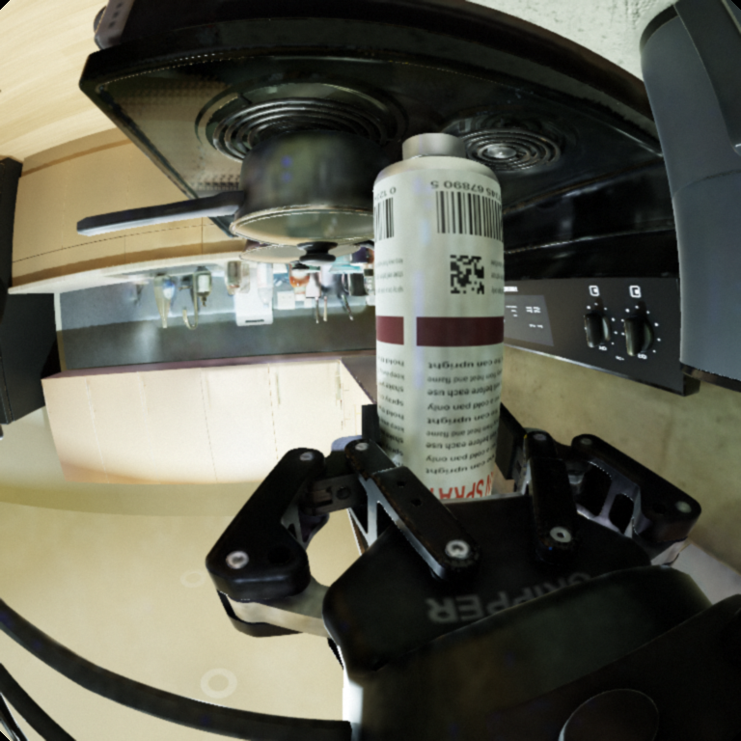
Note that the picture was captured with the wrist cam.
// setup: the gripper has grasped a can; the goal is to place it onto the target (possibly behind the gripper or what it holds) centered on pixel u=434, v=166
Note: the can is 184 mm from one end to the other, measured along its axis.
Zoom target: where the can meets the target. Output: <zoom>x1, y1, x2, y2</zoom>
<zoom>290, 110, 570, 390</zoom>
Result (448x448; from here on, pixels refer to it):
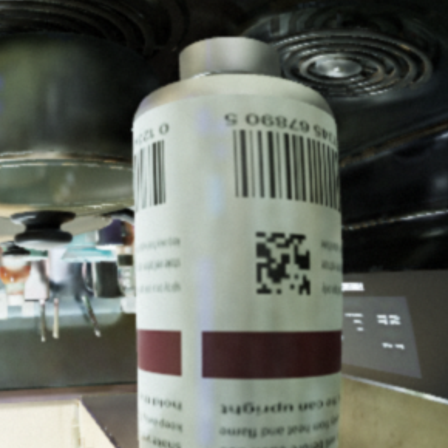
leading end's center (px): [233, 108]
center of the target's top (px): [231, 90]
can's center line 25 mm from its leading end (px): [237, 197]
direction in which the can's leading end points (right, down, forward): [-0.02, -0.98, -0.19]
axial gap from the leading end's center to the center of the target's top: 3.6 mm
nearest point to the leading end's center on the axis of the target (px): [232, 102]
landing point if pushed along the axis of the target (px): [232, 95]
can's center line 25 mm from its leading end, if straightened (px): [237, 197]
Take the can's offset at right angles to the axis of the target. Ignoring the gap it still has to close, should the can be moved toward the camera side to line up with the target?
Yes
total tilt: 0°
